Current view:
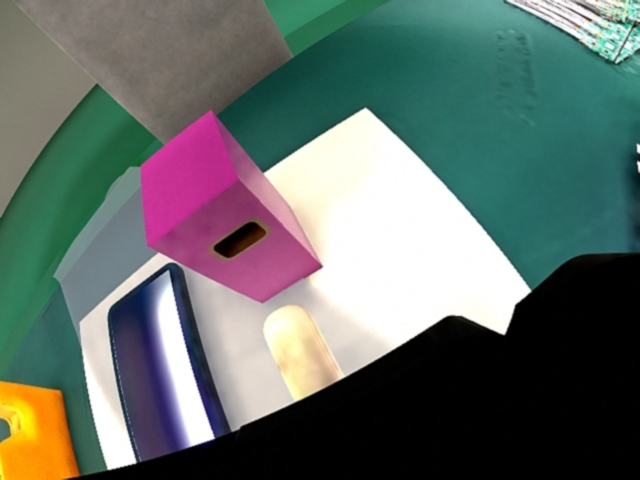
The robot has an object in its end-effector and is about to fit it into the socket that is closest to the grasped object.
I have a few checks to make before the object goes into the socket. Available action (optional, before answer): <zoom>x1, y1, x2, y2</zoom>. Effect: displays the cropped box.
<zoom>120, 190, 370, 440</zoom>
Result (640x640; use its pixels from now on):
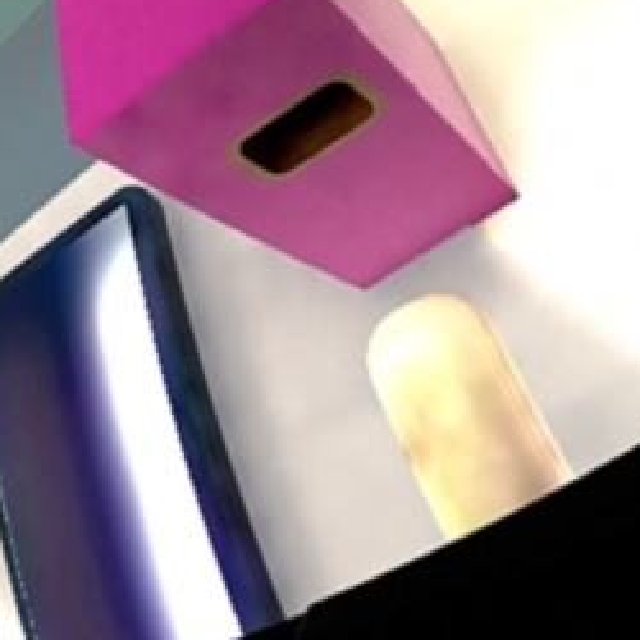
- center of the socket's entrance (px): [307, 130]
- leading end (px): [413, 309]
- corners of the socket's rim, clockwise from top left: [231, 149], [339, 74], [380, 111], [278, 179]
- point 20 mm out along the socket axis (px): [352, 244]
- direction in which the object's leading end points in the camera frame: [-0.44, -0.74, 0.51]
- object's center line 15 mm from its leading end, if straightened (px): [459, 408]
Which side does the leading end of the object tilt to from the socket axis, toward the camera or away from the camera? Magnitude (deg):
0°
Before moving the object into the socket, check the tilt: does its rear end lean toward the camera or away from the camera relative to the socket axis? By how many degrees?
0°
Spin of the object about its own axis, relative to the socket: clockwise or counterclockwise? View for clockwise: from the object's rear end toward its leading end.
clockwise
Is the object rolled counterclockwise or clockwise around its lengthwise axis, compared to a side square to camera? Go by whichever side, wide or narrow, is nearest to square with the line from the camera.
counterclockwise
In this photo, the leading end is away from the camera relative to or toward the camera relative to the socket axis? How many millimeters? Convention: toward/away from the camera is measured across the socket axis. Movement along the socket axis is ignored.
6 mm away
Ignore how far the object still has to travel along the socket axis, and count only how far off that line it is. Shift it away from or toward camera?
Toward
